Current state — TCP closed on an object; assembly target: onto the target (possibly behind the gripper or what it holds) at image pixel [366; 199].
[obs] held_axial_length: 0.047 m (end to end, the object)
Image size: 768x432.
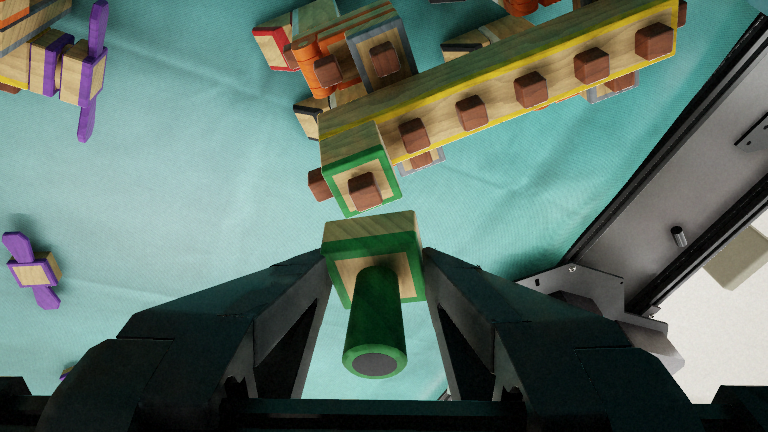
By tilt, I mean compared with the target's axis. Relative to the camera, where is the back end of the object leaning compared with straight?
Away from the camera

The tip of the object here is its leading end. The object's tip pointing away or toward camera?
toward

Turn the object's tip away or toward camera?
away

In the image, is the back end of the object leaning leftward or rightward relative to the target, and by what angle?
Leftward, 10°

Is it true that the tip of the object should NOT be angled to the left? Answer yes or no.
no

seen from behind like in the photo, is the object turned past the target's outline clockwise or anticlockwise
clockwise

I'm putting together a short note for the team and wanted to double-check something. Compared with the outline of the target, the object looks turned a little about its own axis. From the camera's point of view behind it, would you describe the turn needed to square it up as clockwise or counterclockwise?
Counterclockwise

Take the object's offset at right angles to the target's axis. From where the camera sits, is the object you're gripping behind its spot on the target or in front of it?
In front

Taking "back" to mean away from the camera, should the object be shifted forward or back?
back

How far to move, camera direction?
15 mm away from the camera.

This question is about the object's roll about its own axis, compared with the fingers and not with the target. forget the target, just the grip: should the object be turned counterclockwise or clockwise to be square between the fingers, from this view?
clockwise

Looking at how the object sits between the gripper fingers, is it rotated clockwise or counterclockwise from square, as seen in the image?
Counterclockwise
